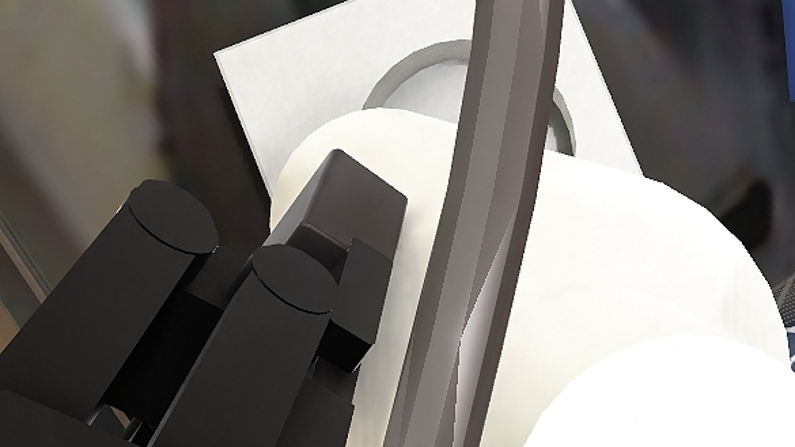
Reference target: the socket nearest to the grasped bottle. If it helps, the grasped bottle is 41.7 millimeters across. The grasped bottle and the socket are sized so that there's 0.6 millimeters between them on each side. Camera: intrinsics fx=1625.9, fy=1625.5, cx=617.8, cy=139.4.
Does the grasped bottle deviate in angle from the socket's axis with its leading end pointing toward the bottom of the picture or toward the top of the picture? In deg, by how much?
9 deg up

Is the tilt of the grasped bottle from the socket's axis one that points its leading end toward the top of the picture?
yes

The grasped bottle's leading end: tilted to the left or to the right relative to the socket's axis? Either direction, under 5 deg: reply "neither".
left

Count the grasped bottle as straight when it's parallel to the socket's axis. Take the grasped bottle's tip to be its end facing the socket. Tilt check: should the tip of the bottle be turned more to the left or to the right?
right

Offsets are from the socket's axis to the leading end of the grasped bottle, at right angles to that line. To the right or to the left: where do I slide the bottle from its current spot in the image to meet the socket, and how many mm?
To the right, 15.0 mm

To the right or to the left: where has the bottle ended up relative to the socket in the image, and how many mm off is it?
To the left, 15.0 mm

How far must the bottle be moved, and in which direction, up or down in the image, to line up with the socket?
14.2 mm up
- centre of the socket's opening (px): (465,148)
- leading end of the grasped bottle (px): (383,218)
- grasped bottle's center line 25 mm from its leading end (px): (397,232)
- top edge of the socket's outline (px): (466,39)
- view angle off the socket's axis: 6 deg

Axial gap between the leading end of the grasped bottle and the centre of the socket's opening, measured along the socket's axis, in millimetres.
Unclear when looking along the axis: about 0 to 15 mm. A side view would help.
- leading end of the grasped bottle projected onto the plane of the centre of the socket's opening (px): (387,221)
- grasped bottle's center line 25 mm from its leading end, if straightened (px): (369,210)
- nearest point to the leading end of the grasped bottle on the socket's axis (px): (463,144)
